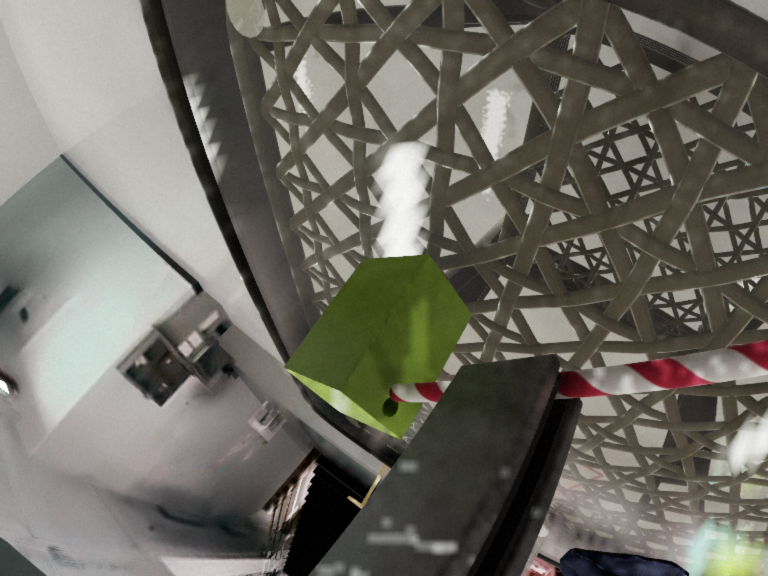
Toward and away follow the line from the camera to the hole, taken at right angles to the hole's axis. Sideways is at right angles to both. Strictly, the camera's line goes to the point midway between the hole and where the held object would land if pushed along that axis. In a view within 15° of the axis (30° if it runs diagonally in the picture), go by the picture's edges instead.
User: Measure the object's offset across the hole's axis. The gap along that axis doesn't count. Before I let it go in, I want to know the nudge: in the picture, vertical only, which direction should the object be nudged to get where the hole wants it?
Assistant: Down
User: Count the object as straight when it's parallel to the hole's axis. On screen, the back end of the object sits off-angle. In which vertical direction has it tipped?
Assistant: Up
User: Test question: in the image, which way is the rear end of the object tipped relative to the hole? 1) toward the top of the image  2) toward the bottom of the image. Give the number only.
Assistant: 1
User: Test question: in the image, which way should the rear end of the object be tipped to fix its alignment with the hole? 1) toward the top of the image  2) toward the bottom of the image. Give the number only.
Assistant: 2
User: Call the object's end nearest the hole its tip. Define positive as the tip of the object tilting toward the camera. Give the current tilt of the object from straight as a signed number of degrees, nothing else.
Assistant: -7.6
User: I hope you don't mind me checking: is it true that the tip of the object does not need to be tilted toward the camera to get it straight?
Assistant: No
